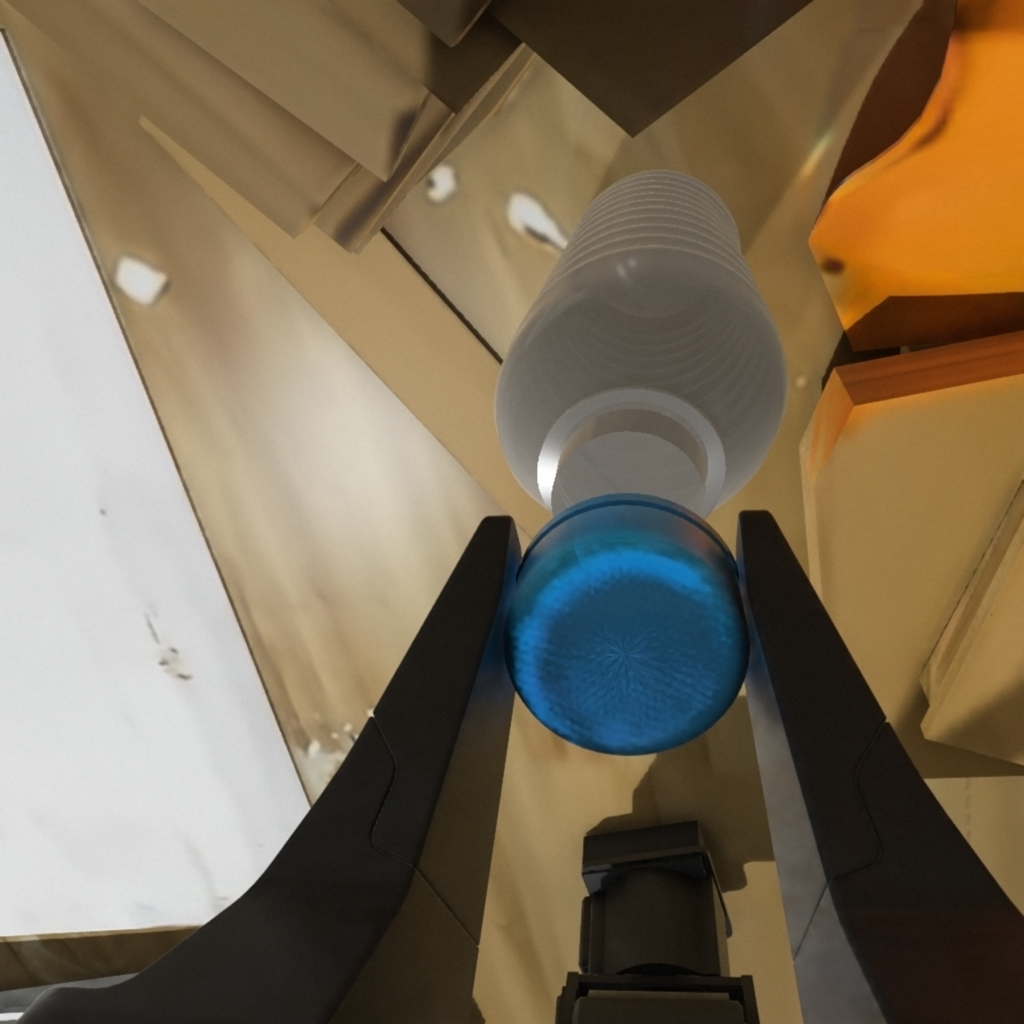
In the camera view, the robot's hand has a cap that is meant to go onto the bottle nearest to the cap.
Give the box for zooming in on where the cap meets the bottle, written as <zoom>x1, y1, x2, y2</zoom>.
<zoom>390, 200, 900, 710</zoom>
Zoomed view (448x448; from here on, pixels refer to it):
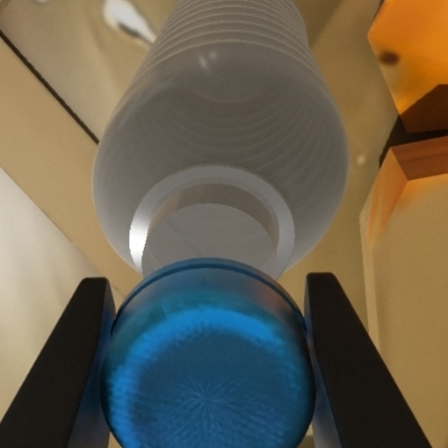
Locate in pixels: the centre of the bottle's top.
(208, 264)
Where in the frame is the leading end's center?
(208, 352)
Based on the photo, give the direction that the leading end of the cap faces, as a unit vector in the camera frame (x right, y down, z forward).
[0.12, -0.33, 0.94]
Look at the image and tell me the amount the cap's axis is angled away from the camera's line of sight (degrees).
24°
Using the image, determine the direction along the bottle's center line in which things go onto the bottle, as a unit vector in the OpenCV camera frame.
[0.11, -0.48, 0.87]
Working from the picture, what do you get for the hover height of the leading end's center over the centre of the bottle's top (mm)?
33.8 mm
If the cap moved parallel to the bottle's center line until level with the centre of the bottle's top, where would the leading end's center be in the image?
(209, 255)
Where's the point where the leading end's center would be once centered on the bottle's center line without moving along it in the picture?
(207, 362)
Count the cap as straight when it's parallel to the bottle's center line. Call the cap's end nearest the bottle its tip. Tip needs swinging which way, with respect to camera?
Toward the camera.
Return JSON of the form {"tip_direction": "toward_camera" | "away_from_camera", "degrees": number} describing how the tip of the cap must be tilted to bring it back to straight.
{"tip_direction": "toward_camera", "degrees": 9}
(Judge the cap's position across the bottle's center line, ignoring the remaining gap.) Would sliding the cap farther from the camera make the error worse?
No
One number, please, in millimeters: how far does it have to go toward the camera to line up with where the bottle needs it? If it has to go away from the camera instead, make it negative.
-1.9 mm
